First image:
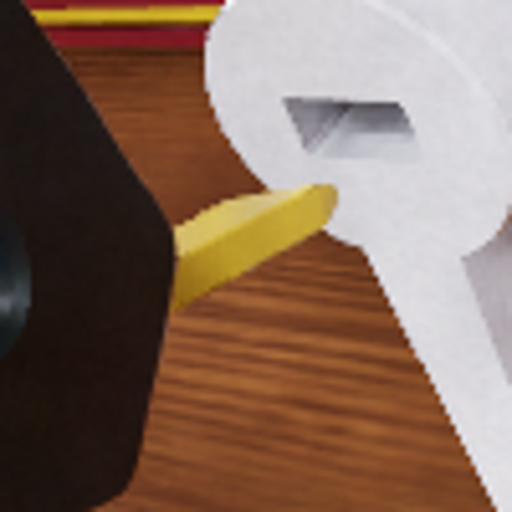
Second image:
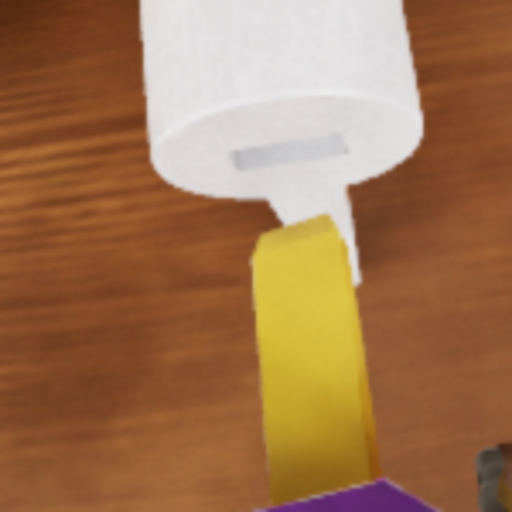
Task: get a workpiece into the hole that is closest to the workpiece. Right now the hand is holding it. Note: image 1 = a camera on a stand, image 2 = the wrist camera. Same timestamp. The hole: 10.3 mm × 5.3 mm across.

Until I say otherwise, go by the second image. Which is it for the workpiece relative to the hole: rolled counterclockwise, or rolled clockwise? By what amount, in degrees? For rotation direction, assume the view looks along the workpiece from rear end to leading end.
counterclockwise, 12.1°
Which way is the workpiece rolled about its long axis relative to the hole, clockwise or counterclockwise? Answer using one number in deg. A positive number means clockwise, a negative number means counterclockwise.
-12.1
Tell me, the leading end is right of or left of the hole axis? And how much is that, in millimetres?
0.0 mm
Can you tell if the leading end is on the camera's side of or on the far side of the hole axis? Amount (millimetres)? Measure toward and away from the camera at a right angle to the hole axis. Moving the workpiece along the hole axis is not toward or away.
far side, 0.4 mm
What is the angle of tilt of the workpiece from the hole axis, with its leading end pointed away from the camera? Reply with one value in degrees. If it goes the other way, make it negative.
+22.5
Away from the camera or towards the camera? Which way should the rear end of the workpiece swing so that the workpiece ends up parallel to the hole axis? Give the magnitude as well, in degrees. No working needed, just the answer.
away, 22.5°
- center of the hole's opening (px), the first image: (352, 130)
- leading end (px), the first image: (302, 198)
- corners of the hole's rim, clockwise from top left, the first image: (279, 96), (401, 102), (428, 164), (307, 155)
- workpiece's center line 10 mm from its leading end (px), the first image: (211, 248)
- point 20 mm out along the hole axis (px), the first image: (194, 329)
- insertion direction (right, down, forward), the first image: [0.57, -0.70, 0.42]
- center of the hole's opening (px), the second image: (288, 152)
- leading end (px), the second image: (296, 226)
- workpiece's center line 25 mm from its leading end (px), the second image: (325, 483)
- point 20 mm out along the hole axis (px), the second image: (314, 374)
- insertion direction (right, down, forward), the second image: [-0.09, -0.93, 0.35]
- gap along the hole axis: 6.8 mm
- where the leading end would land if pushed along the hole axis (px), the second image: (288, 154)
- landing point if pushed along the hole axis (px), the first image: (353, 134)
